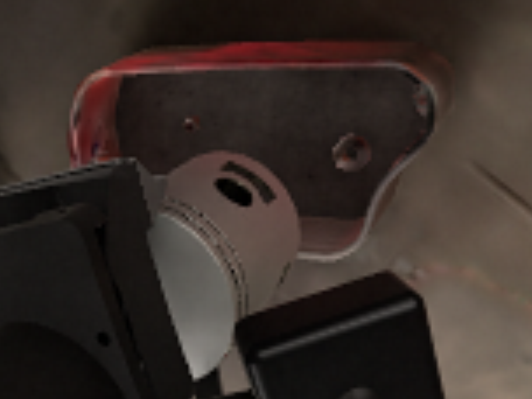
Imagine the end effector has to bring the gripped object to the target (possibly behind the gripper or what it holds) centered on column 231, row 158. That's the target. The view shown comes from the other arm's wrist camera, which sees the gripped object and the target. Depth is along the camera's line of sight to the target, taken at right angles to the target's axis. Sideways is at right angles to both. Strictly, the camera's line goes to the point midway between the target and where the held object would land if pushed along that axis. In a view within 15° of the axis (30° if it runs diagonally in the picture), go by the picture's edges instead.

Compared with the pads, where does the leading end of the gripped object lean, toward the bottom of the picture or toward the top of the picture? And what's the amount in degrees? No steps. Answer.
down, 1 degree

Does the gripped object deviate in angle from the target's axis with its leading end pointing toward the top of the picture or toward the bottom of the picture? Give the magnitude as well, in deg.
down, 2 degrees

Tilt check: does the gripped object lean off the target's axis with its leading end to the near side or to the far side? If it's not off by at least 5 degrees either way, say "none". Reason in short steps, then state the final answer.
If it were straight, the gripped object would be seen about 34° from end-on
It's seen about 31° from end-on
Its tail end leans 34 - 31 = 3° to the near side, so its leading end points to the far side
=> none

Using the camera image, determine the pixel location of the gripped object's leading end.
(227, 227)

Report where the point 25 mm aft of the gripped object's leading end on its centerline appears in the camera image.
(203, 249)

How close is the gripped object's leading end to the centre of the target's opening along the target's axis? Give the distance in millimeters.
Can't tell exactly from this far: about 8 to 44 mm. A closer look would settle it.

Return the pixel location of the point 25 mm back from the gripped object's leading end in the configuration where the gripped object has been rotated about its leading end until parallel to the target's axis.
(203, 252)

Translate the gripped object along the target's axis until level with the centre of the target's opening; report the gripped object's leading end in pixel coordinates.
(249, 206)
